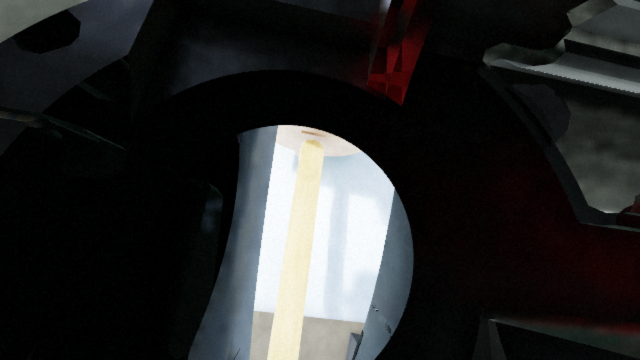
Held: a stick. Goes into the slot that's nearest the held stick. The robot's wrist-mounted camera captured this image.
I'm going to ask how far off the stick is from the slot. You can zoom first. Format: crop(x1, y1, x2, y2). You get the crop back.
crop(260, 100, 380, 220)
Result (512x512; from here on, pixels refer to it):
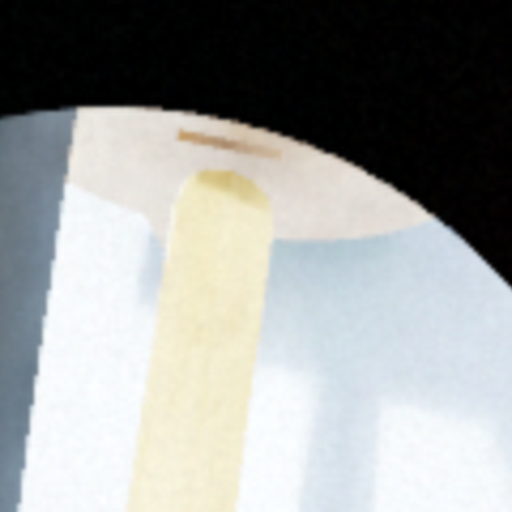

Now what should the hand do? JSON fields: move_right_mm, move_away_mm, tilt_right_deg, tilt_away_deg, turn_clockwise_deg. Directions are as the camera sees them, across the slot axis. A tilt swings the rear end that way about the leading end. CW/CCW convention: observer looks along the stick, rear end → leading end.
{"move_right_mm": -0.4, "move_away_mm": -0.2, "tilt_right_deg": -1, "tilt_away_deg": 2, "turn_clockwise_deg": -13}
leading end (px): [229, 173]
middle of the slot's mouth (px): [230, 145]
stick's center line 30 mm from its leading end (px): [190, 446]
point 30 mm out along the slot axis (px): [185, 414]
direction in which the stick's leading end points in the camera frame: [0.12, -0.95, 0.27]
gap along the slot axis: 3.3 mm
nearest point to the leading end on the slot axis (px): [225, 172]
